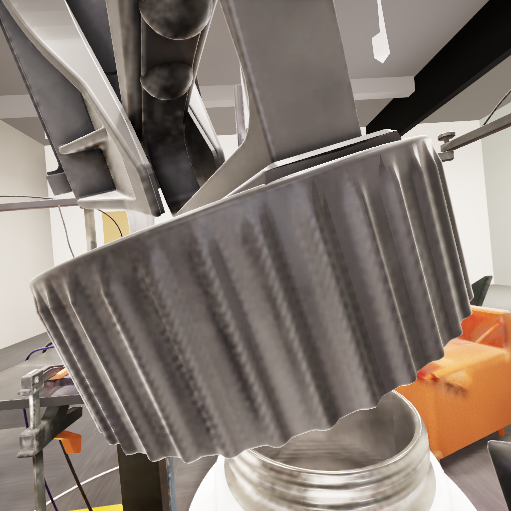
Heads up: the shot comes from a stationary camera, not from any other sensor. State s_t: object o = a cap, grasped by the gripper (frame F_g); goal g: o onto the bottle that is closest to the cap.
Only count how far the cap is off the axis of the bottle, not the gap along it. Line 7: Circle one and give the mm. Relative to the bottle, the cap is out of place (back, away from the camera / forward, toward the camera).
Forward, toward the camera, 33.2 mm
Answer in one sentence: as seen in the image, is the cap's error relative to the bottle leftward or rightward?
Its error is leftward.
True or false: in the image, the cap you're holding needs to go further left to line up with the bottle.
False
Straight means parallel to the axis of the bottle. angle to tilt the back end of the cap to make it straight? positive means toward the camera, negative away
-10°
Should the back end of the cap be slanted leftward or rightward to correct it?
It should be slanted rightward.
